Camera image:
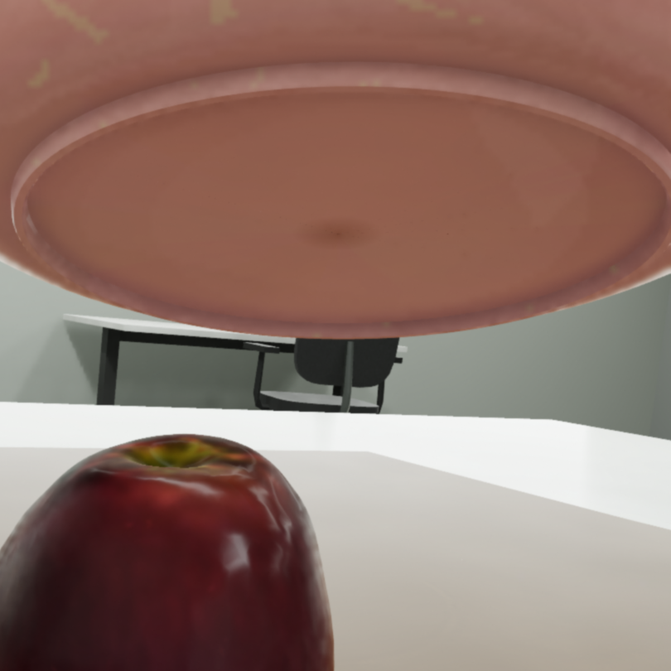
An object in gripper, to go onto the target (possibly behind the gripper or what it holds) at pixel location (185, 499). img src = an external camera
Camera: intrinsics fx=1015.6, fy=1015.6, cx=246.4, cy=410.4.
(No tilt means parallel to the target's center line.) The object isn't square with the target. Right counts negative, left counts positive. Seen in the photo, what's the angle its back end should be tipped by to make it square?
-4°

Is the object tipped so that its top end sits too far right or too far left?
left

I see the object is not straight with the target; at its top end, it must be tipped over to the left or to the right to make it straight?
It must be tipped to the right.

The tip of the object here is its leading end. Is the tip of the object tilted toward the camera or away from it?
toward

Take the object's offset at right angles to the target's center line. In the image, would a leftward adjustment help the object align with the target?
Yes

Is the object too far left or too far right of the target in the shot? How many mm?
Right, 25 mm
